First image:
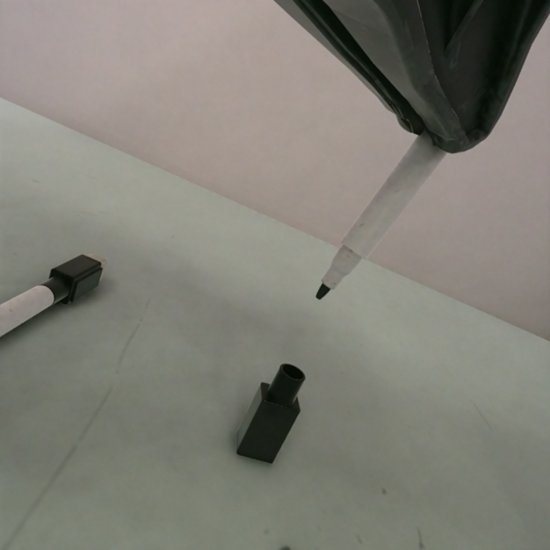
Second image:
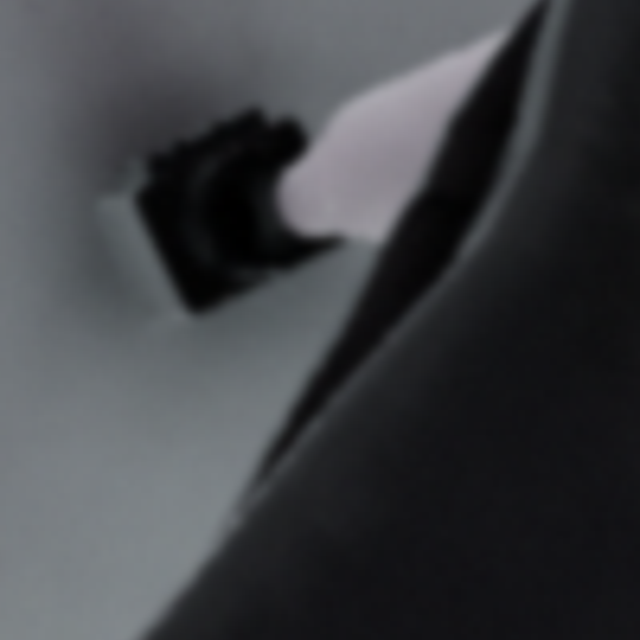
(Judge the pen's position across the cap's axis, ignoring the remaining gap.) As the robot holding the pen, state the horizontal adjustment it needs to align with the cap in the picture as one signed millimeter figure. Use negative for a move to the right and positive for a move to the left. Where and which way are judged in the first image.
-3 mm
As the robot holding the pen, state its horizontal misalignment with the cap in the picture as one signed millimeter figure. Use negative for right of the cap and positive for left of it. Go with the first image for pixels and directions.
+3 mm
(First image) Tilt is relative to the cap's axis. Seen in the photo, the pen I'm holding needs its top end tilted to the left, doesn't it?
Yes
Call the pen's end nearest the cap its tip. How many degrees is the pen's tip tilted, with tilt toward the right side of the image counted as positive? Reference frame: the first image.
-10°
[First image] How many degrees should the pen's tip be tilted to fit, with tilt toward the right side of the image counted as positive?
10°
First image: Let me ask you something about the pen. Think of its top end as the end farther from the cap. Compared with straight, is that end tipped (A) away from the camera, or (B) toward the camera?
A
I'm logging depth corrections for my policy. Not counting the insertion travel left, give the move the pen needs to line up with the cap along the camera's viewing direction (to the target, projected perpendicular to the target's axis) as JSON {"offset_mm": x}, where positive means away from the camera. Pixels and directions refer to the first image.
{"offset_mm": 1}
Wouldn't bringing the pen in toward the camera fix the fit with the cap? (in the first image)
No
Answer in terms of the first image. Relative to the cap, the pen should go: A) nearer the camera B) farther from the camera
B
